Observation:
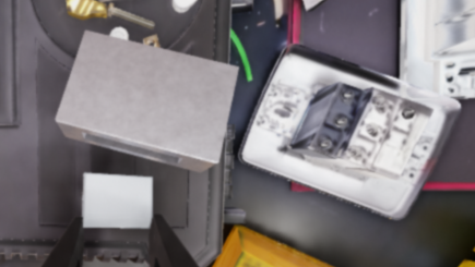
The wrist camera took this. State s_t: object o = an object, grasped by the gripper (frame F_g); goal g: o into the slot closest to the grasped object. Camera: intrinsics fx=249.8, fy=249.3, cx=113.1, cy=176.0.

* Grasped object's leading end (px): (118, 175)
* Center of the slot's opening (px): (131, 148)
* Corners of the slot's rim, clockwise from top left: (81, 132), (182, 158), (177, 163), (84, 139)
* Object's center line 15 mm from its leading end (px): (117, 213)
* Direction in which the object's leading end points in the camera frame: [0.03, -0.99, 0.14]
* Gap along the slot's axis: 5.7 mm
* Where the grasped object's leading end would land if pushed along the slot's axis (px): (122, 161)
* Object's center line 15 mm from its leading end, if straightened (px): (108, 212)
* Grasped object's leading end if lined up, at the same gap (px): (126, 165)
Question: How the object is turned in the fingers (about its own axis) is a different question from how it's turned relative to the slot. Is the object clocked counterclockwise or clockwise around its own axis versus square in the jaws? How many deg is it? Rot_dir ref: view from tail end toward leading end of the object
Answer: 12.8 degrees clockwise
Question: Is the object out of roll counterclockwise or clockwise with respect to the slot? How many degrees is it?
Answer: 14.3 degrees clockwise
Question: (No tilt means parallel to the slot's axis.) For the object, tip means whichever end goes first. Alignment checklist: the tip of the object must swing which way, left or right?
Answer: right
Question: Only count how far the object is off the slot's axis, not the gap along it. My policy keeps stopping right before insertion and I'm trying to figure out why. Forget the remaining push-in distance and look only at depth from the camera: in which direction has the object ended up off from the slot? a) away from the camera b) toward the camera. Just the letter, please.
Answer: a
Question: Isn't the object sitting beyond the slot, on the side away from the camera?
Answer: Yes
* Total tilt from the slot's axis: 14.1 degrees
